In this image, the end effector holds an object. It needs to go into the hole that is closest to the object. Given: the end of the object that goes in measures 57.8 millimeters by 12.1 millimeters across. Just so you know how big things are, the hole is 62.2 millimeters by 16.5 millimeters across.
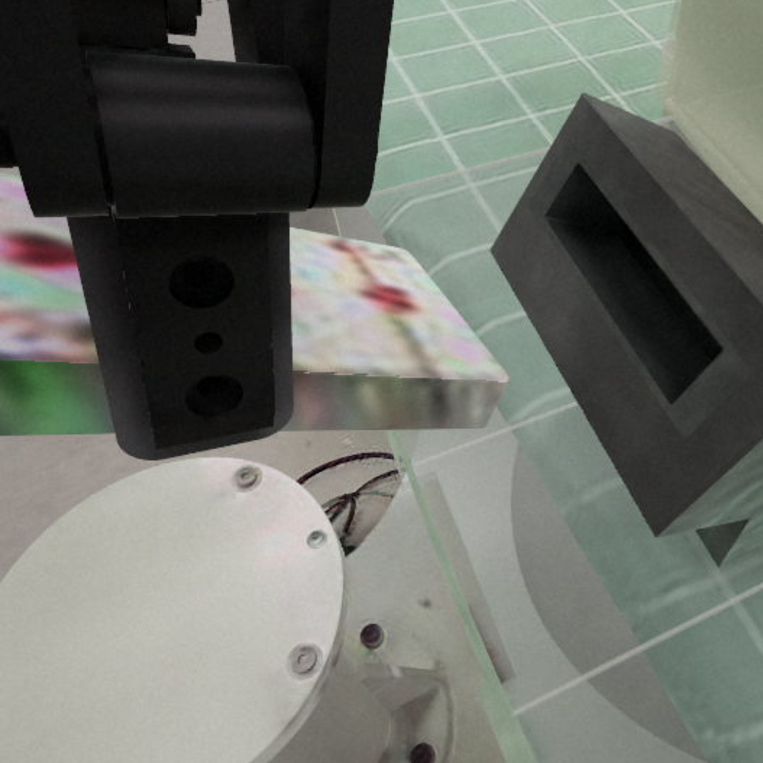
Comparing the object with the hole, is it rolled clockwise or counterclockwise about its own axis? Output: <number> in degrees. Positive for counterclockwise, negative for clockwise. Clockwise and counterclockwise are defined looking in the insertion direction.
13
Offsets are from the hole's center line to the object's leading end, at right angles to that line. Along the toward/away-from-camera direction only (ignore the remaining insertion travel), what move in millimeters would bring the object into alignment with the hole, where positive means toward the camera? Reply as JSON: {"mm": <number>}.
{"mm": 28}
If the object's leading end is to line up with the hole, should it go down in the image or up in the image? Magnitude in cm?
Up, 1.8 cm
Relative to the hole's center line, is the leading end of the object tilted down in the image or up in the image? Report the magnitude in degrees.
Down, 1°
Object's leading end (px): (446, 329)
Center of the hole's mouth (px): (620, 273)
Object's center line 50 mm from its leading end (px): (207, 303)
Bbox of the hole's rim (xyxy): [543, 161, 723, 405]
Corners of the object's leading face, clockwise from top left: (408, 249), (515, 379), (492, 427), (393, 291)
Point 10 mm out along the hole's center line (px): (588, 267)
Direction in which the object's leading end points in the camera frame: [0.75, 0.06, 0.66]
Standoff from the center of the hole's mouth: 2.5 cm
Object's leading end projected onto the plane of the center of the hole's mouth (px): (531, 336)
